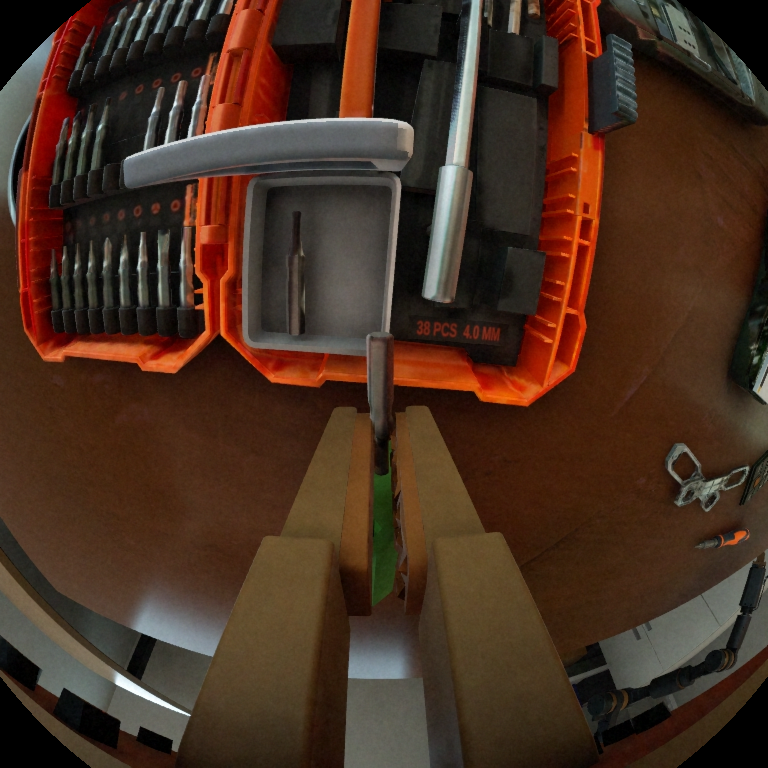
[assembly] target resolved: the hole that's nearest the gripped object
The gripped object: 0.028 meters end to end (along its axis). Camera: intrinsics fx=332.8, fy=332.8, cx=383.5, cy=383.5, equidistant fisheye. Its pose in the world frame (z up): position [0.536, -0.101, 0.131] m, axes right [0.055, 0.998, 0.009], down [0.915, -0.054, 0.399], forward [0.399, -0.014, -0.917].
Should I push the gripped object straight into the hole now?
Not yet. Swing the gripped object's back end 4° right, pivoting on its leading end. Move the gripped object 2.2 mm left and 3.8 mm to the near side. Then guide it straight in.

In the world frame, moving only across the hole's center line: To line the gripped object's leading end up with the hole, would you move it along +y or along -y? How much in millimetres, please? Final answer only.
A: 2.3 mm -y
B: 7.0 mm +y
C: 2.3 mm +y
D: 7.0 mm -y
A

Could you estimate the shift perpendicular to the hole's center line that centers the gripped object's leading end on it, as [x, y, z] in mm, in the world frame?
[-0.3, -2.3, 3.7]

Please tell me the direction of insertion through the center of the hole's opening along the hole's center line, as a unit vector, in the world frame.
[0.99, -0.11, 0.00]

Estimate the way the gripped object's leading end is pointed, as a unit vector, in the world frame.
[1.00, -0.05, 0.01]

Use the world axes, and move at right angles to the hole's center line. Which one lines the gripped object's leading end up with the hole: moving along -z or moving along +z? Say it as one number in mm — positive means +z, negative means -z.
3.7

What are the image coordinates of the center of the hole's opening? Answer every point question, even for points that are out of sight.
(367, 527)

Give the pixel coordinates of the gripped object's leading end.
(381, 472)

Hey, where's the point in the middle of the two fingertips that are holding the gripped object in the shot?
(381, 438)

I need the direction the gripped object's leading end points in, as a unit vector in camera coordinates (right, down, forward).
[0.01, 0.92, 0.39]

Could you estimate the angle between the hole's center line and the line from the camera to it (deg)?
42

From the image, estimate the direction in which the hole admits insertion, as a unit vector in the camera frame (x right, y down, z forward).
[-0.06, 0.92, 0.40]

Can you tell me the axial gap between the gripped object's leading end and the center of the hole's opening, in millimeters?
12.7

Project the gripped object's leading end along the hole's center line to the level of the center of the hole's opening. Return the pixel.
(378, 515)

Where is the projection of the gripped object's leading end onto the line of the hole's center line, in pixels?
(369, 484)
